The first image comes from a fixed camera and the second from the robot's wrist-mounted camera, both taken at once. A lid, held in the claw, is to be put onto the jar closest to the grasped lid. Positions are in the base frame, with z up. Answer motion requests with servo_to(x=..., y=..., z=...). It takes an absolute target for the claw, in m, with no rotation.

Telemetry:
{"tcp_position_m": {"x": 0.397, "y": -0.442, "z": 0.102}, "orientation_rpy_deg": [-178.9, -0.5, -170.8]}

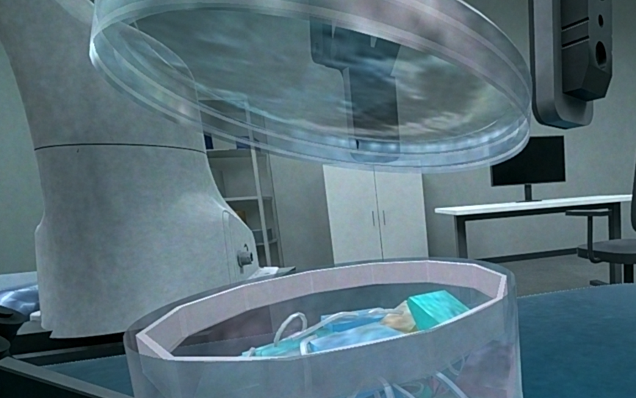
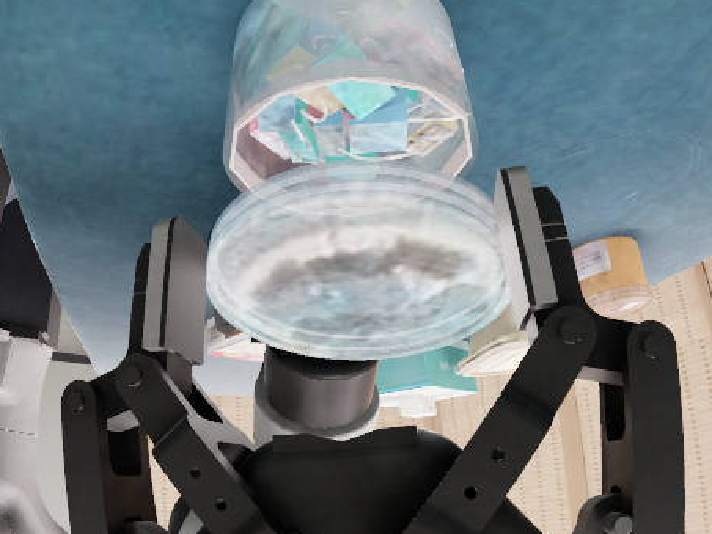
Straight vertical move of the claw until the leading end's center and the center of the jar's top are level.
servo_to(x=0.397, y=-0.442, z=0.057)

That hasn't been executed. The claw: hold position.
servo_to(x=0.397, y=-0.442, z=0.102)

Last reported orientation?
[-178.9, -0.5, -170.8]
